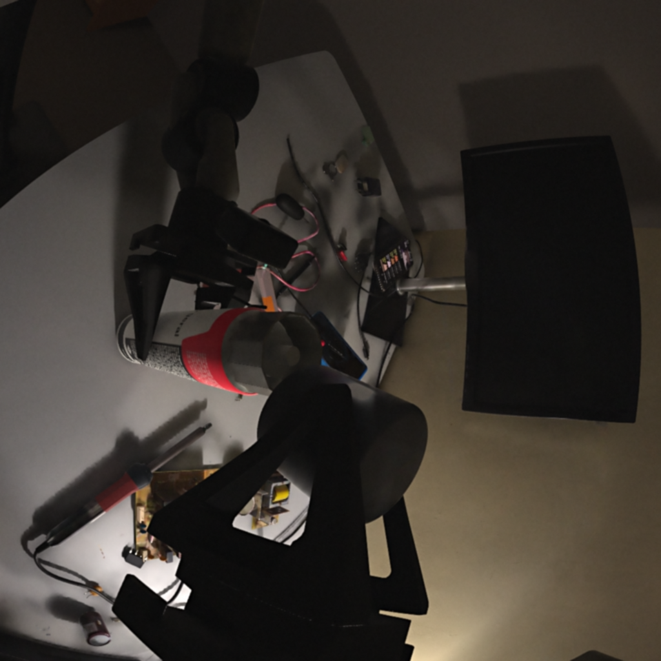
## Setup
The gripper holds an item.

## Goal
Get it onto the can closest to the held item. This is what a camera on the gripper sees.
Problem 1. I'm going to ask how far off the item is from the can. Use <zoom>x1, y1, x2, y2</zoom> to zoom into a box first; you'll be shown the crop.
<zoom>180, 220, 540, 580</zoom>
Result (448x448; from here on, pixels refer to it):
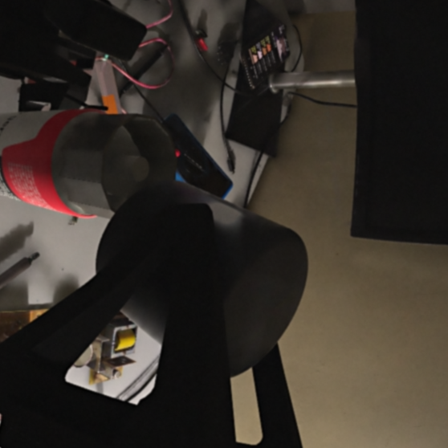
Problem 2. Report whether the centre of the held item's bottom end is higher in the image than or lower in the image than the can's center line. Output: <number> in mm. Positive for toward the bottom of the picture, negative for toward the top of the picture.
30.3
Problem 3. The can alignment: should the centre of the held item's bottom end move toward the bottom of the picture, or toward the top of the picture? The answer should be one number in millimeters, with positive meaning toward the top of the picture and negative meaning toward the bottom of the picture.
30.3
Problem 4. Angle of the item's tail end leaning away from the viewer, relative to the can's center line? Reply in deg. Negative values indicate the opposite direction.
-7
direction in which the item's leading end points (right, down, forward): [-0.67, -0.21, 0.72]
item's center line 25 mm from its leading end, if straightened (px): (213, 261)
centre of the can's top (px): (142, 168)
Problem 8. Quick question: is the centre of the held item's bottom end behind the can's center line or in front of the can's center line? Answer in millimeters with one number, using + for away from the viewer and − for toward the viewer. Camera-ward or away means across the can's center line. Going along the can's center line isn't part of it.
-8.2
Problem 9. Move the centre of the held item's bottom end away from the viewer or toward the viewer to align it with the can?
away
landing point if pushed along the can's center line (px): (116, 237)
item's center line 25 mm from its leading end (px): (204, 277)
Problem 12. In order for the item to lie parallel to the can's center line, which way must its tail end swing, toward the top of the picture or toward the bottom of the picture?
up
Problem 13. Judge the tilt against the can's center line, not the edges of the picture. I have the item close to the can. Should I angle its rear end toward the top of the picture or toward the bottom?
Top
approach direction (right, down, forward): [-0.79, -0.02, 0.61]
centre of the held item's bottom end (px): (157, 248)
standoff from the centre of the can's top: 22.2 mm
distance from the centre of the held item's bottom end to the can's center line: 31.4 mm
